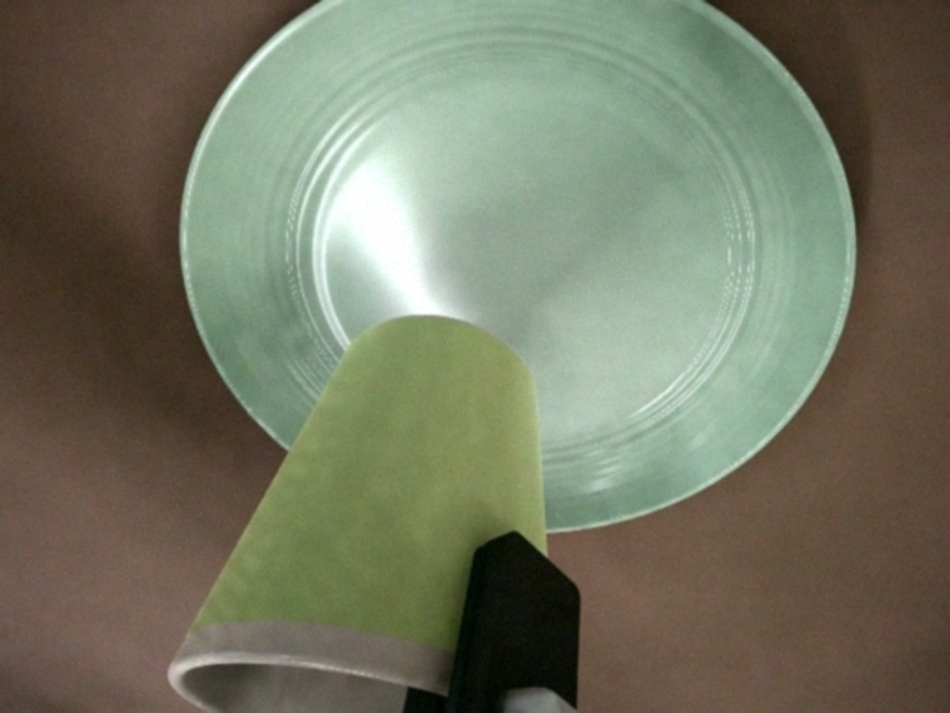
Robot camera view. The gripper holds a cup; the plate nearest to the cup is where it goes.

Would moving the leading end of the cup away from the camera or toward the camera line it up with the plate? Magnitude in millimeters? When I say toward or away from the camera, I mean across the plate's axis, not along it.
toward, 7 mm
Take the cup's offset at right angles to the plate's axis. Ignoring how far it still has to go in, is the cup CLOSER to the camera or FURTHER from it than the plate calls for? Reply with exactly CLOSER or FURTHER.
FURTHER
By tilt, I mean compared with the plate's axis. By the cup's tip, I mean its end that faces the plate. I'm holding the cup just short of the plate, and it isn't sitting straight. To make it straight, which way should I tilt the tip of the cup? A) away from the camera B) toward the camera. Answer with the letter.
A
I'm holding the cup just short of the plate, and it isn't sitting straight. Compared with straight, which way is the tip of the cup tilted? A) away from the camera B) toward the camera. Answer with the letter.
B
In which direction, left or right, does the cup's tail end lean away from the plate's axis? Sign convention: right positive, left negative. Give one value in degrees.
-1
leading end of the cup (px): (440, 380)
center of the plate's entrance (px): (500, 335)
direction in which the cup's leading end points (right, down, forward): [0.13, -0.73, 0.67]
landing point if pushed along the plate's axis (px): (447, 346)
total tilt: 10 degrees
